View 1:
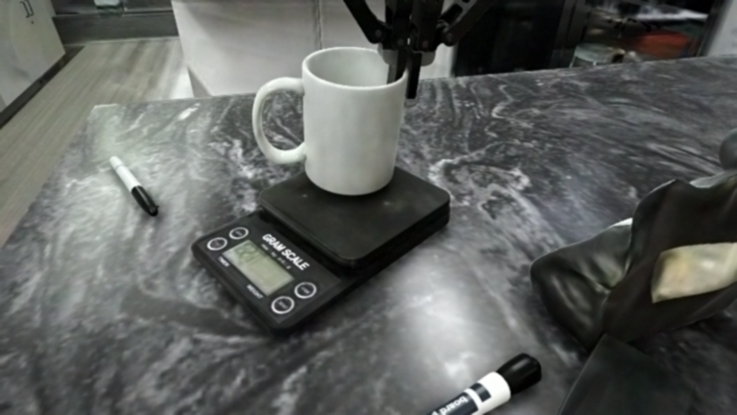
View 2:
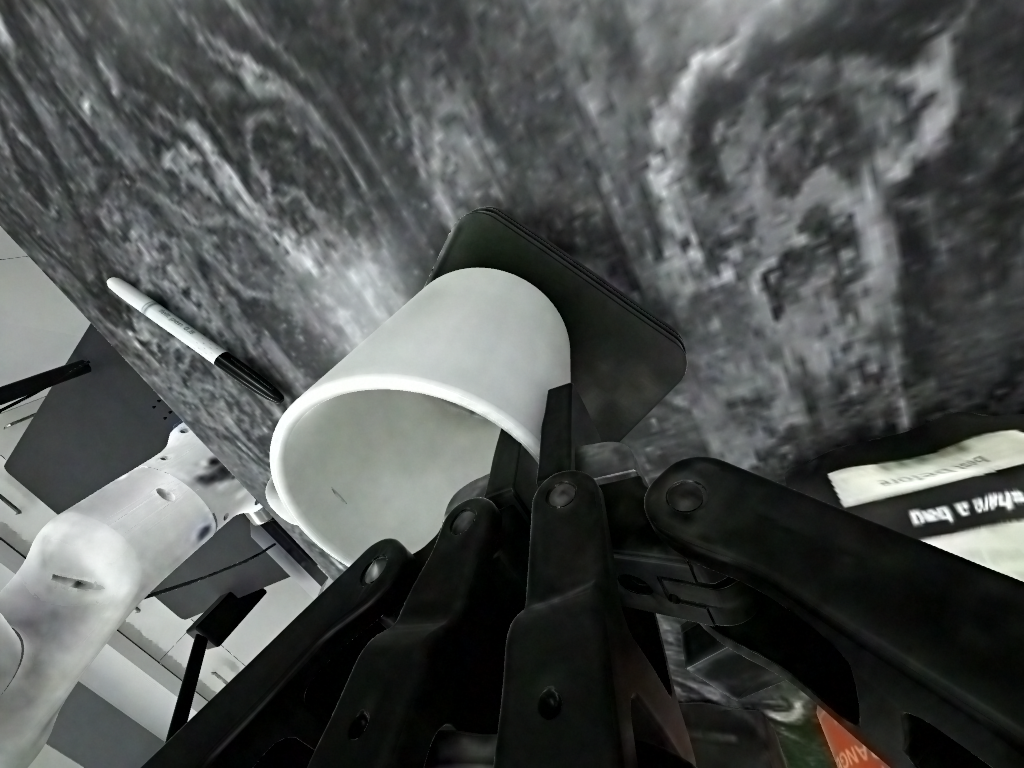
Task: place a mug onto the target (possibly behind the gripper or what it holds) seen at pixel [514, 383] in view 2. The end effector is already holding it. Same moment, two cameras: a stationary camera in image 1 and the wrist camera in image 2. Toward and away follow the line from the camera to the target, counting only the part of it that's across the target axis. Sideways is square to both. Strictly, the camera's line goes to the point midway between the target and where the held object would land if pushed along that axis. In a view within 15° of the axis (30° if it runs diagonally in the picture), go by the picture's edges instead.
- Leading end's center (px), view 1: (349, 169)
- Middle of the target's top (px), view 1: (354, 194)
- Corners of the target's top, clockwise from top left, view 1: (251, 193), (357, 146), (458, 195), (351, 265)
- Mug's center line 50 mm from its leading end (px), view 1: (352, 119)
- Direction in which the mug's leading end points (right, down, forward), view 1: [-0.08, 0.77, 0.64]
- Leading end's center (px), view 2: (485, 351)
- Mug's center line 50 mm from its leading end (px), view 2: (459, 411)
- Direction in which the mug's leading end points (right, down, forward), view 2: [0.13, -0.51, 0.85]
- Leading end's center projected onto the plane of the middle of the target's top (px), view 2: (492, 342)
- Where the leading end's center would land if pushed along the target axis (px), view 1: (349, 179)
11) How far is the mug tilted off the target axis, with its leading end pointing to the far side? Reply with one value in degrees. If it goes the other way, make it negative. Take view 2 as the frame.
0
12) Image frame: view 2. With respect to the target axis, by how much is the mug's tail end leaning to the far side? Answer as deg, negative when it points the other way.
0
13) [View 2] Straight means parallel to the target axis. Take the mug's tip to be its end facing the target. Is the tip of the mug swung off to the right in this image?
No.
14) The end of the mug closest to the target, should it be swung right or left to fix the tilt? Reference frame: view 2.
It should be swung right.
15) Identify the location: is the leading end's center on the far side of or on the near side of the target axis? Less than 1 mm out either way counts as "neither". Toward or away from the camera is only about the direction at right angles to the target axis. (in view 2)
Near side
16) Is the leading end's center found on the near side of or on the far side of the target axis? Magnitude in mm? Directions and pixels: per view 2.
Near side, 14 mm
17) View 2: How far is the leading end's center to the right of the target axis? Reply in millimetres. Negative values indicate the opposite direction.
-20
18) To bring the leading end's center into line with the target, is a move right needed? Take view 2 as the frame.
Yes
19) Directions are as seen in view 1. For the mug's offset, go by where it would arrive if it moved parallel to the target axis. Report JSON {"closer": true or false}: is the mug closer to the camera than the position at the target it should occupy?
{"closer": false}
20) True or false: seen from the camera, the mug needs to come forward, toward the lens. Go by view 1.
True
